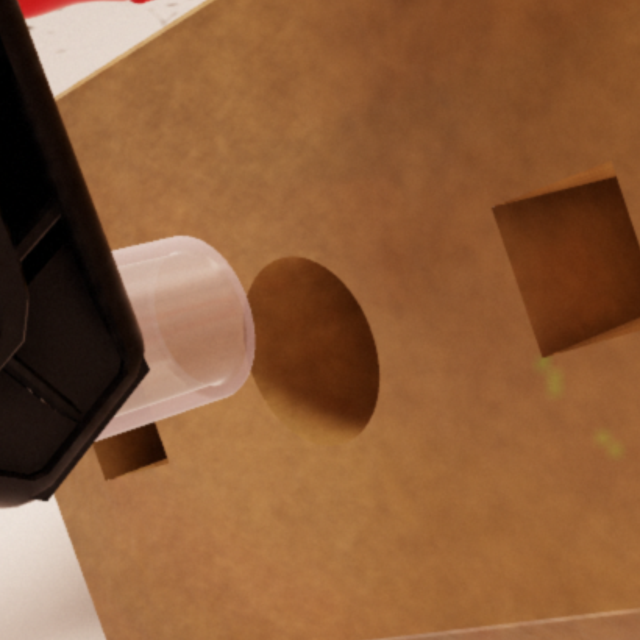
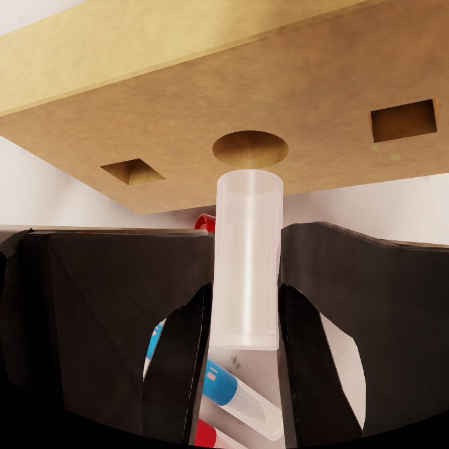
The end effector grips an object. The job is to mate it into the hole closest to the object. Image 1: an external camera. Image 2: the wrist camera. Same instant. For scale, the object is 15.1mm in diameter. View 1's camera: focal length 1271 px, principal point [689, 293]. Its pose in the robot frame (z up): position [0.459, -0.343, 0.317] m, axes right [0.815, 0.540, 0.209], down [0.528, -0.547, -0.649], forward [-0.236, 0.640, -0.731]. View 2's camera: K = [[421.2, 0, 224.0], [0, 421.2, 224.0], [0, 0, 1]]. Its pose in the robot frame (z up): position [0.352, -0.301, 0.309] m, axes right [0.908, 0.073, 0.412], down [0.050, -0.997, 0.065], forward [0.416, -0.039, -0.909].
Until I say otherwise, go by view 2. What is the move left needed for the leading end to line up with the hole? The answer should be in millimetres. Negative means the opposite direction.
0.1

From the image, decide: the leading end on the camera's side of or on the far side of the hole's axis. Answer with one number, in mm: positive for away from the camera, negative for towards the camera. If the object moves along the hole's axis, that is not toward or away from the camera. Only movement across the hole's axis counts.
-6.5

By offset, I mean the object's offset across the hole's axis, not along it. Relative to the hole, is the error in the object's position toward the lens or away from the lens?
Toward the lens

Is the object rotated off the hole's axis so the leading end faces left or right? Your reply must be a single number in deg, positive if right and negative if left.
0

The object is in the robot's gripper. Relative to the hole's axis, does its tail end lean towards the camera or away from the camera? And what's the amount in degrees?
0 deg
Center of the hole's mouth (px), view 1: [308, 352]
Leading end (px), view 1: [199, 317]
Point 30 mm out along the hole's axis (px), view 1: [17, 448]
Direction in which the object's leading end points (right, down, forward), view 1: [0.53, -0.22, 0.82]
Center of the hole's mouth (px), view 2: [250, 151]
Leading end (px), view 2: [250, 183]
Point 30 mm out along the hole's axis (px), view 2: [248, 266]
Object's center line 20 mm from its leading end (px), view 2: [248, 268]
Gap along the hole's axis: 12.1 mm
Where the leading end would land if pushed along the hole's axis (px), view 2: [250, 137]
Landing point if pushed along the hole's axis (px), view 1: [304, 288]
